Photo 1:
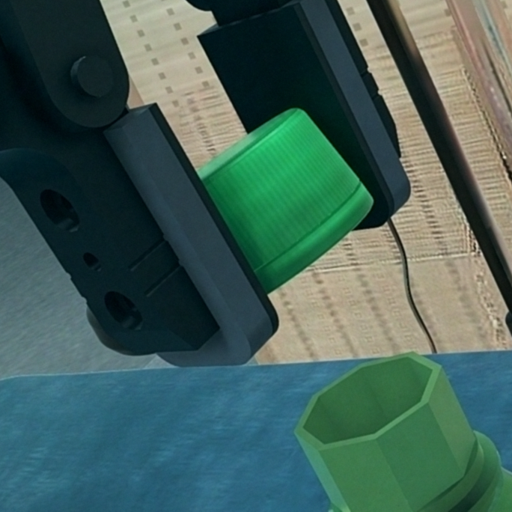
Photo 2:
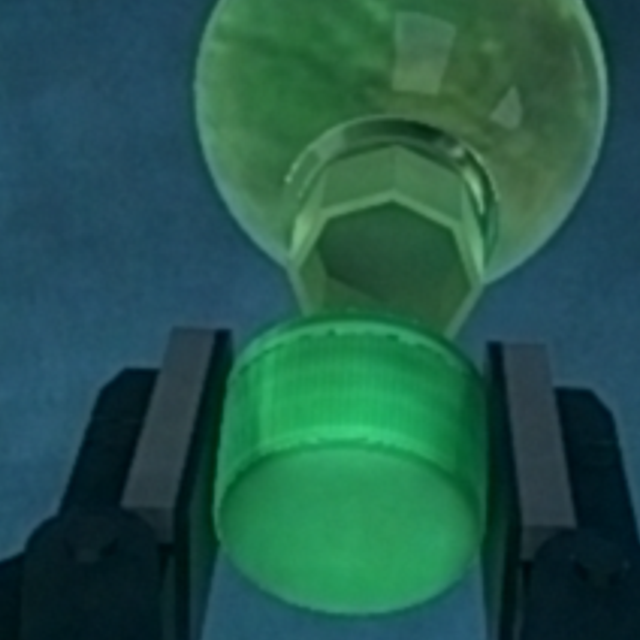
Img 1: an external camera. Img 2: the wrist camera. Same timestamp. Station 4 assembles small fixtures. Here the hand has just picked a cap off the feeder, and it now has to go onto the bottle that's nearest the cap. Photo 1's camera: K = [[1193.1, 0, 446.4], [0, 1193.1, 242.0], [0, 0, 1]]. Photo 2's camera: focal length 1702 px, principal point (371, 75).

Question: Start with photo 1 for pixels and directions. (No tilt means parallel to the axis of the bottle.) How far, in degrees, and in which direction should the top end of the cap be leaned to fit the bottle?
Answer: 10° to the right
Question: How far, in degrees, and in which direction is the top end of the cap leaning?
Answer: 10° to the left
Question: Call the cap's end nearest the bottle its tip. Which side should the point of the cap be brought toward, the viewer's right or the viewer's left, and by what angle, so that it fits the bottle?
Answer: The viewer's left, 10°
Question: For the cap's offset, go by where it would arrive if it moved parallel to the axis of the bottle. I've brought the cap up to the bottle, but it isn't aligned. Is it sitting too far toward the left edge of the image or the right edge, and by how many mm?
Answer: The left edge, 1 mm
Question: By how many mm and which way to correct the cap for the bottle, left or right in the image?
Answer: 1 mm right
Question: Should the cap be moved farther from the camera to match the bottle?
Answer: No
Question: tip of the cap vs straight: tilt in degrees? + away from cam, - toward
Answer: -10°
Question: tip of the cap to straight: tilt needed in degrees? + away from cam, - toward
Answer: +10°
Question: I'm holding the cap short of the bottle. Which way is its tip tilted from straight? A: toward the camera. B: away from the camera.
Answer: A
